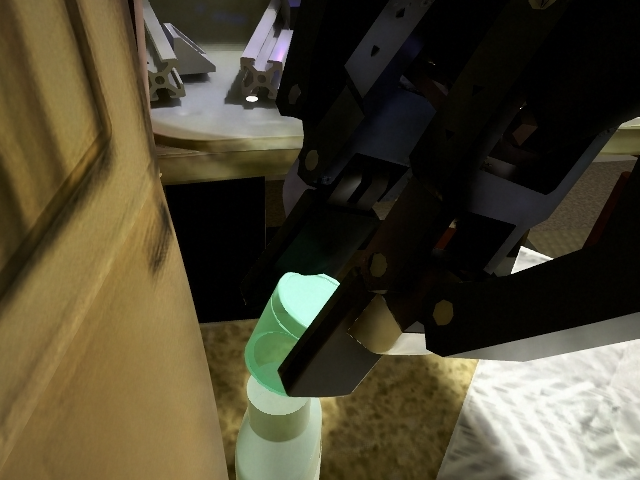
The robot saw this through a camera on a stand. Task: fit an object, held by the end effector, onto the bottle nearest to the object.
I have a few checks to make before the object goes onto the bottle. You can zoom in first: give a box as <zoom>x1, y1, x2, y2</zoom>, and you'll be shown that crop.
<zoom>200, 270, 370, 440</zoom>
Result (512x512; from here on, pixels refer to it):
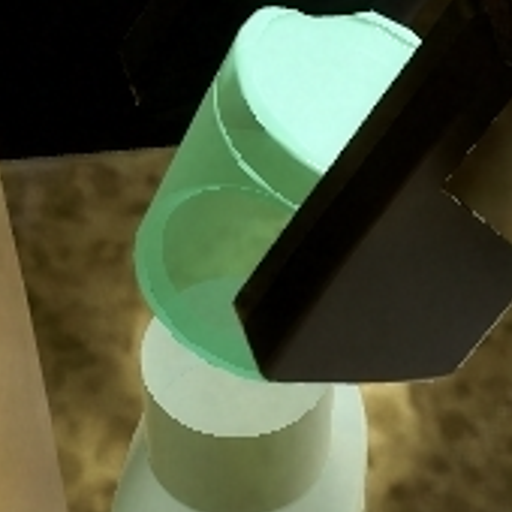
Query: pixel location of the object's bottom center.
[250, 281]
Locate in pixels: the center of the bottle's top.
[238, 353]
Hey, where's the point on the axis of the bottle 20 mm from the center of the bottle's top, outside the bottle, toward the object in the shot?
[239, 209]
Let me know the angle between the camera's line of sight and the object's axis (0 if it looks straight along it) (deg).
45
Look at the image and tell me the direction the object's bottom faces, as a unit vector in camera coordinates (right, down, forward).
[-0.39, 0.73, 0.56]
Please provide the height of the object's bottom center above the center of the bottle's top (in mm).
4.8
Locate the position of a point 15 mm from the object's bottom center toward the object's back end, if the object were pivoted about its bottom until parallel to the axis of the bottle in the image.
[251, 171]
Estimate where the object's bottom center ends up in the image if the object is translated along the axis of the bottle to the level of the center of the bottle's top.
[249, 314]
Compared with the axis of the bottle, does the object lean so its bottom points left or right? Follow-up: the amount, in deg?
21 degrees left
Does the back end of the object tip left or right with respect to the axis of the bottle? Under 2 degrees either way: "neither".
right
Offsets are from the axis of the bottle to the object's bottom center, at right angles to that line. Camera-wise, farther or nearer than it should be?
Farther
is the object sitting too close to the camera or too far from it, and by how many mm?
too far from the camera, 4.3 mm
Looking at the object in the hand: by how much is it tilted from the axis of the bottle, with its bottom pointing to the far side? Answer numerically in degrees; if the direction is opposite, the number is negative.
-3
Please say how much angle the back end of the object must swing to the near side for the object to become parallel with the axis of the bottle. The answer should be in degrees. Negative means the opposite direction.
+3
